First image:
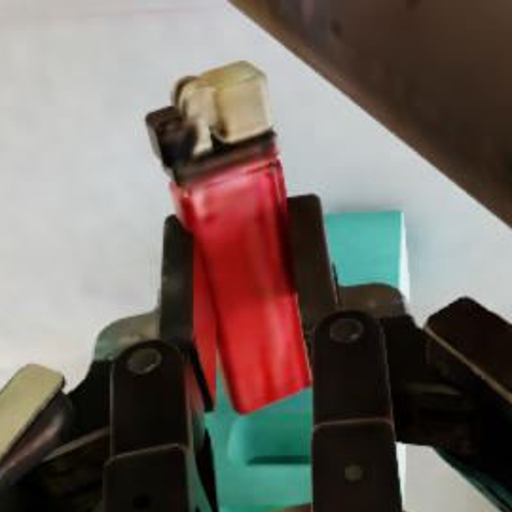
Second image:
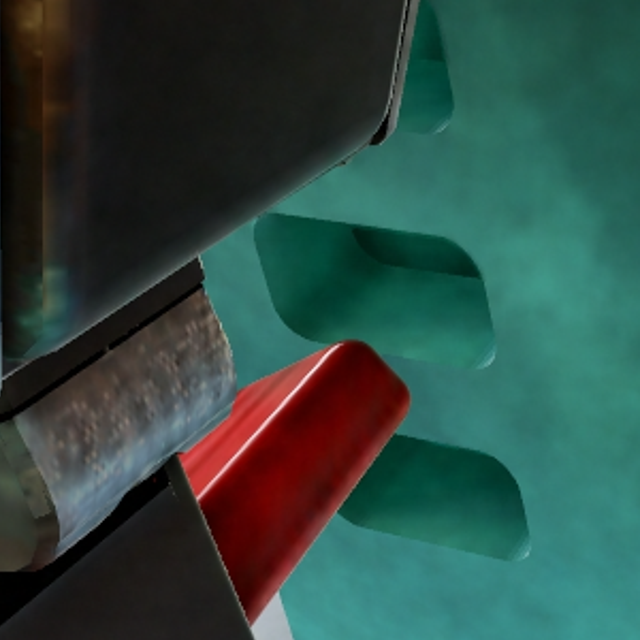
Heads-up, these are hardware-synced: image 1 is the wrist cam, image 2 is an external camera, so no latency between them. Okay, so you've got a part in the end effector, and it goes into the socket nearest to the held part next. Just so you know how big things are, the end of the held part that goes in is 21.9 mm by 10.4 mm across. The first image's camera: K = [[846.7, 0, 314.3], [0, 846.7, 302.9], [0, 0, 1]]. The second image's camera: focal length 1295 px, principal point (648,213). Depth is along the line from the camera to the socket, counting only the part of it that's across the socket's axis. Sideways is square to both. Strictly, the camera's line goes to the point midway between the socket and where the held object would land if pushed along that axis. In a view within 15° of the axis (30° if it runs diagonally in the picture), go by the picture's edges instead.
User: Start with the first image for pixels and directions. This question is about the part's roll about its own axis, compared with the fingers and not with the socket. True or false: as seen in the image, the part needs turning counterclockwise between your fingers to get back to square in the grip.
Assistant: False
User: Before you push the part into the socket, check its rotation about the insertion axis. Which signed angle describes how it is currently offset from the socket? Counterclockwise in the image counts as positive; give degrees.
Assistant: +32°
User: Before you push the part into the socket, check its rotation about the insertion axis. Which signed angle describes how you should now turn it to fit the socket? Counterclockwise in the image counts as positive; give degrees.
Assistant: -32°
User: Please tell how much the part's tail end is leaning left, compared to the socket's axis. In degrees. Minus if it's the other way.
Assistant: 0
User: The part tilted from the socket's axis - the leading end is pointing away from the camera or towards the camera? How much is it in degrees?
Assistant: 4° towards
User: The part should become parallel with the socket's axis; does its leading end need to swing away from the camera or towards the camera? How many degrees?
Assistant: 4° away
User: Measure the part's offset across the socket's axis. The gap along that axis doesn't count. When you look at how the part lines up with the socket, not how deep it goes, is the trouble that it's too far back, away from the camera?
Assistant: Yes
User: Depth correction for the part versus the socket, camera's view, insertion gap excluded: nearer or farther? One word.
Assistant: nearer
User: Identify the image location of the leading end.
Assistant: (272,393)
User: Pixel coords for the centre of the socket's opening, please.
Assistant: (284,438)
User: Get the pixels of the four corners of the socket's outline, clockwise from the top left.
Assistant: (234,414), (344,412), (338,464), (222,465)
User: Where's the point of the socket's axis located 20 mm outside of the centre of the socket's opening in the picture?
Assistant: (270,380)
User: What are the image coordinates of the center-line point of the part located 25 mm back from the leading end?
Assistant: (251,309)
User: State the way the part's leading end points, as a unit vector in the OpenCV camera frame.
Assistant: [0.16, 0.80, 0.58]
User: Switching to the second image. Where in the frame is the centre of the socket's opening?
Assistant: (372,291)
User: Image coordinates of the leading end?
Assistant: (331,388)
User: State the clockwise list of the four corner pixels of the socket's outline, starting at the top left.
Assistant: (245,209), (477,240), (501,374), (280,335)
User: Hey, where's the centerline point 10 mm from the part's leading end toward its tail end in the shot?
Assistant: (275,458)
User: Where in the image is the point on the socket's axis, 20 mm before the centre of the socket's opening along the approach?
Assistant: (258,407)
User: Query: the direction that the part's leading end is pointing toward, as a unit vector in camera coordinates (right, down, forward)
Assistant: [0.33, -0.55, 0.77]
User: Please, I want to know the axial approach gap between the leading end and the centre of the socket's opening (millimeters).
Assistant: 11.5
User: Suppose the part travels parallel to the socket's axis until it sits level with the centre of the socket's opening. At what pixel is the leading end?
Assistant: (391,323)
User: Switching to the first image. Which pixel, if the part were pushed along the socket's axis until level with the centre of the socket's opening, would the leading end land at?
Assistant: (280,426)
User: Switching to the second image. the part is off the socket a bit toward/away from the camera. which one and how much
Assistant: away, 1.7 mm
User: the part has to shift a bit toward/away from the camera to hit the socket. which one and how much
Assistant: toward, 1.7 mm
